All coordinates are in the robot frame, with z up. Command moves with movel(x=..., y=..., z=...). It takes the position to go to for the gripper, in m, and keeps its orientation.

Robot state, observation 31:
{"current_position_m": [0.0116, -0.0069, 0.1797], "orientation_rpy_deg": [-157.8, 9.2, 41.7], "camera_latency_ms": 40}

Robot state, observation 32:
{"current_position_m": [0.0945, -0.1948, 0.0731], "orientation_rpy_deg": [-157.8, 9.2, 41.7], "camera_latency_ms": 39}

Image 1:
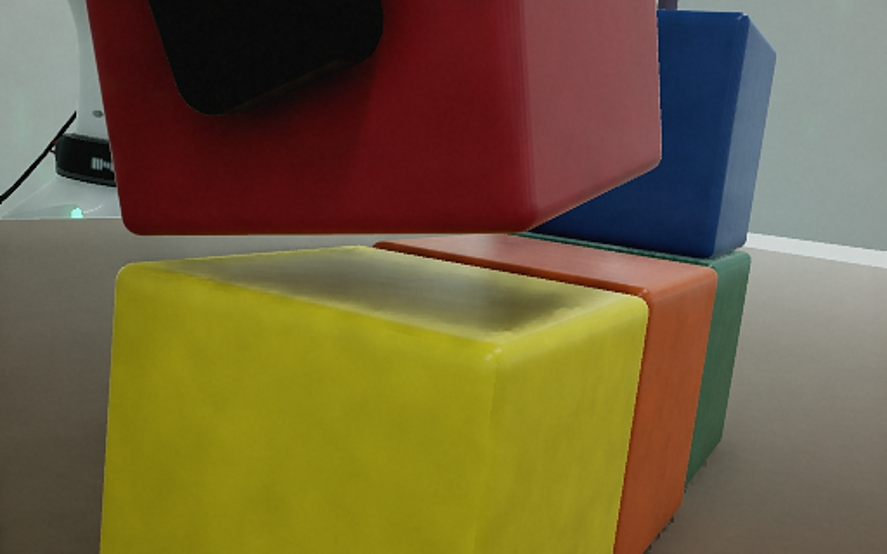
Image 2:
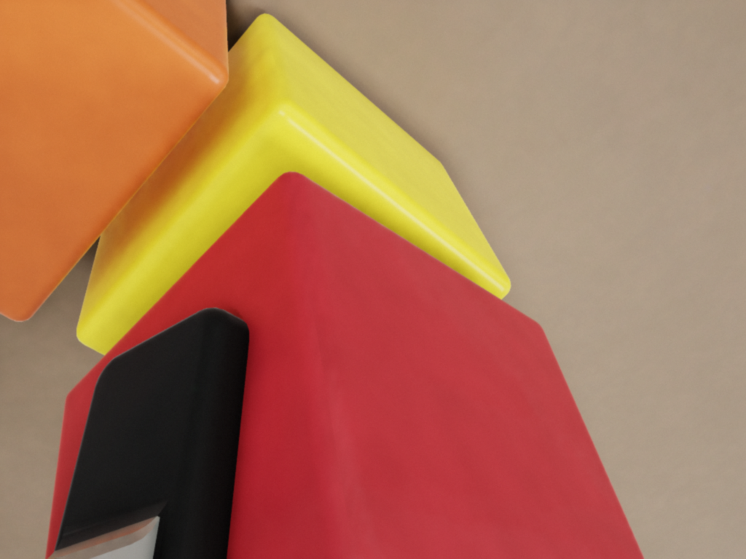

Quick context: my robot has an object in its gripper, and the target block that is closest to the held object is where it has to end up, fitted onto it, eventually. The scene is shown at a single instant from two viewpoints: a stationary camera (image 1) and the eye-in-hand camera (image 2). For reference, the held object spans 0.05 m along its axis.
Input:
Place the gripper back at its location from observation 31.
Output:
movel(x=0.0116, y=-0.0069, z=0.1797)
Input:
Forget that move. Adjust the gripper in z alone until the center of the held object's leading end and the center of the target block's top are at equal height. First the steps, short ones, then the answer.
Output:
Now at [0.0945, -0.1948, 0.0731]
Move by [0.0000, 0.0000, -0.0101]
x: 0.0945 + 0.0000 = 0.0945
y: -0.1948 + 0.0000 = -0.1948
z: 0.0731 - 0.0101 = 0.0630
Final answer: movel(x=0.0945, y=-0.1948, z=0.0630)
